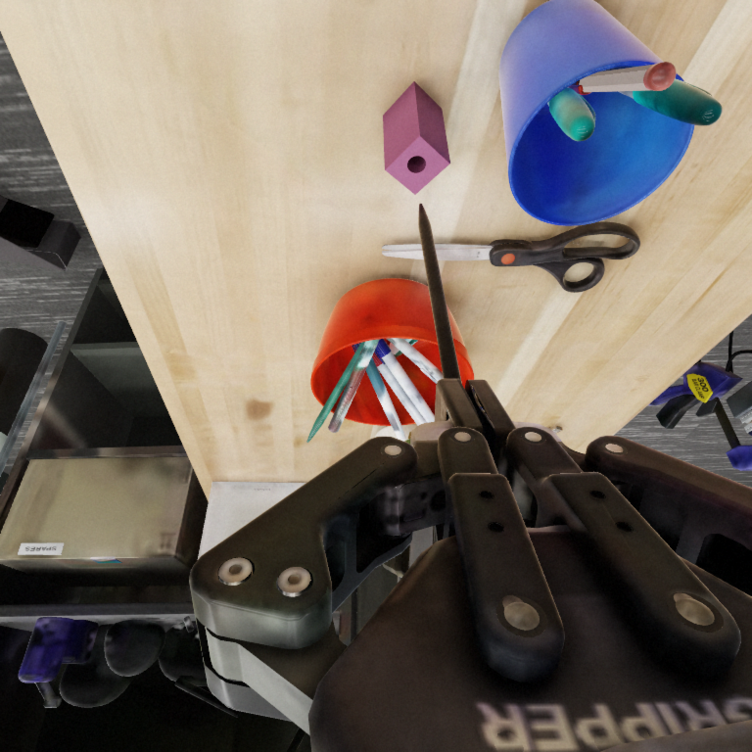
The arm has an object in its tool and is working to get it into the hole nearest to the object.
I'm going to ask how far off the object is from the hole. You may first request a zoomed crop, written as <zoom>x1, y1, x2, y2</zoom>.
<zoom>360, 140, 470, 250</zoom>
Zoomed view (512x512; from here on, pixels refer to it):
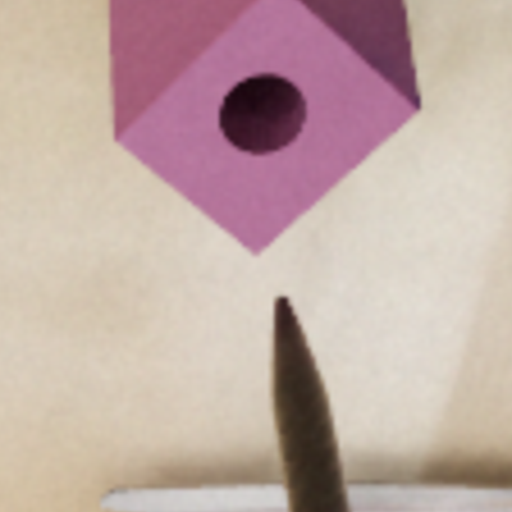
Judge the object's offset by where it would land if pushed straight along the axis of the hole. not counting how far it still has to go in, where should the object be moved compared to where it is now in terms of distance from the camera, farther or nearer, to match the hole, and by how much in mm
nearer, 3 mm
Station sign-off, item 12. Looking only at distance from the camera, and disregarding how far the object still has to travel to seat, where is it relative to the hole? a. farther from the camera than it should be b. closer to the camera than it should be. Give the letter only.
a
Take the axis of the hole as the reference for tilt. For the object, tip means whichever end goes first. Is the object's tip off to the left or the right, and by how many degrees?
The left, 2°
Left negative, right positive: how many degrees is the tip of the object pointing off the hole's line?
-2°
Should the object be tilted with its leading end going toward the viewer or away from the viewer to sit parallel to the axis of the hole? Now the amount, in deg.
7° toward
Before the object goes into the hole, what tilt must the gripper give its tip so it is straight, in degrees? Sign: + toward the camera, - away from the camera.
+7°
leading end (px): (281,301)
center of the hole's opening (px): (262,114)
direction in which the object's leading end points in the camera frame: [-0.03, -0.75, 0.66]
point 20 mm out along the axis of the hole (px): (272,218)
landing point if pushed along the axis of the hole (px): (266,136)
